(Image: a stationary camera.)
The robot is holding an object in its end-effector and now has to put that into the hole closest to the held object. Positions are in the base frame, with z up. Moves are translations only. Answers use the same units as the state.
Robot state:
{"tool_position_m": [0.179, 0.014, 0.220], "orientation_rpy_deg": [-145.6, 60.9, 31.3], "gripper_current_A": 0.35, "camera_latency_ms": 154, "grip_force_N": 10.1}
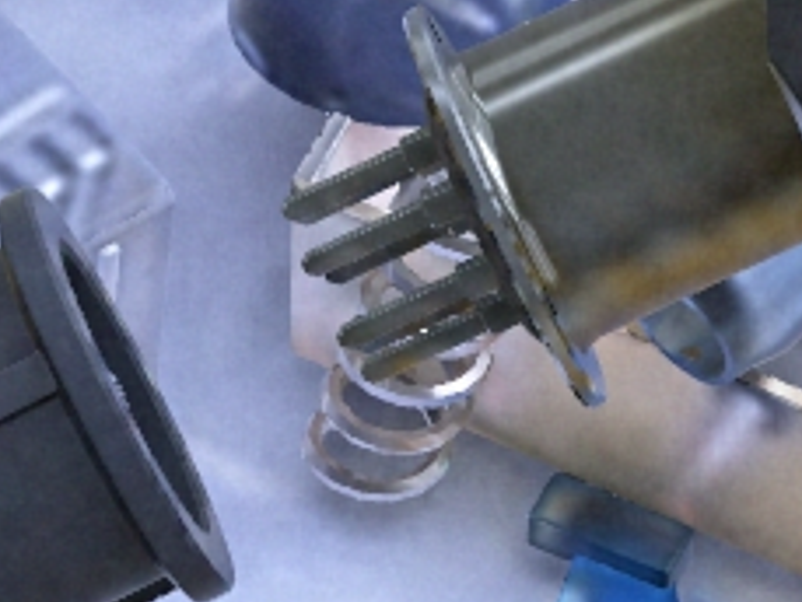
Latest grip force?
10.1 N
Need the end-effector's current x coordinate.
0.179 m
